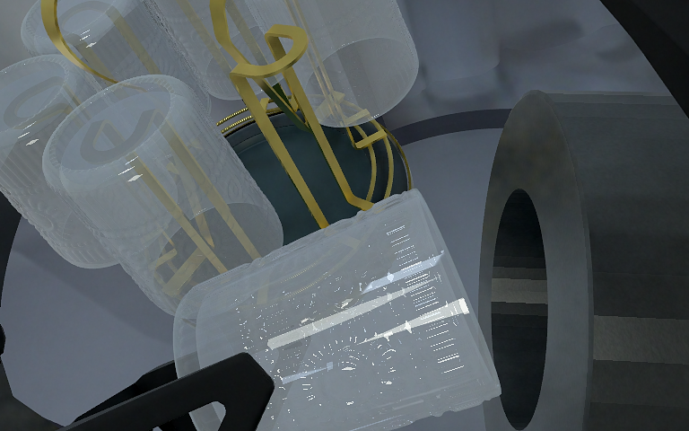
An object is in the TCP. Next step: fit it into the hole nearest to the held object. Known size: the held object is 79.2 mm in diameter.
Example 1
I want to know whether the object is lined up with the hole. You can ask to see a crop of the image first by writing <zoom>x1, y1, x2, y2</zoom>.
<zoom>240, 1, 670, 431</zoom>
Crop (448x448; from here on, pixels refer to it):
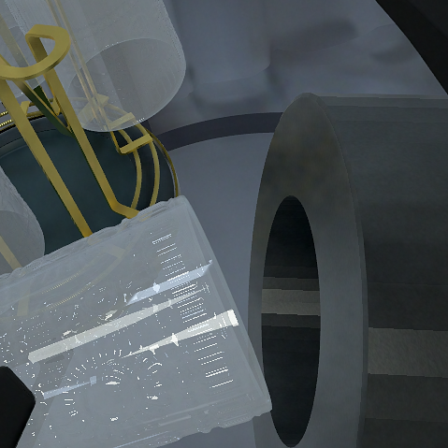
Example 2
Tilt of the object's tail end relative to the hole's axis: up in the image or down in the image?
Down
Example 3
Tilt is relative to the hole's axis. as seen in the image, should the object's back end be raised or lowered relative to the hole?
it should be raised.
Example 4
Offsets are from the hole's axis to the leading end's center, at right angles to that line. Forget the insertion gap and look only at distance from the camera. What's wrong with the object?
Too far from the camera.
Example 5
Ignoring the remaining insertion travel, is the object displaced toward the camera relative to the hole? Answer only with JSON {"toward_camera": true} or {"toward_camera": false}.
{"toward_camera": false}
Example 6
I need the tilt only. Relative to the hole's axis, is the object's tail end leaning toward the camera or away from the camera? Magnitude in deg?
Away, 5°
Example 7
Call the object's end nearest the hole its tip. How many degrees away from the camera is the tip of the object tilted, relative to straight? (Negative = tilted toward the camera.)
-5°
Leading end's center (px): (225, 298)
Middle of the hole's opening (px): (284, 317)
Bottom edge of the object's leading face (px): (271, 408)
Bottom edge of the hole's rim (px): (284, 444)
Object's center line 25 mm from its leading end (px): (158, 324)
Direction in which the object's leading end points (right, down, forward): [0.92, -0.37, -0.08]
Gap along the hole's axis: 19.5 mm
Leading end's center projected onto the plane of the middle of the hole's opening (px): (283, 301)
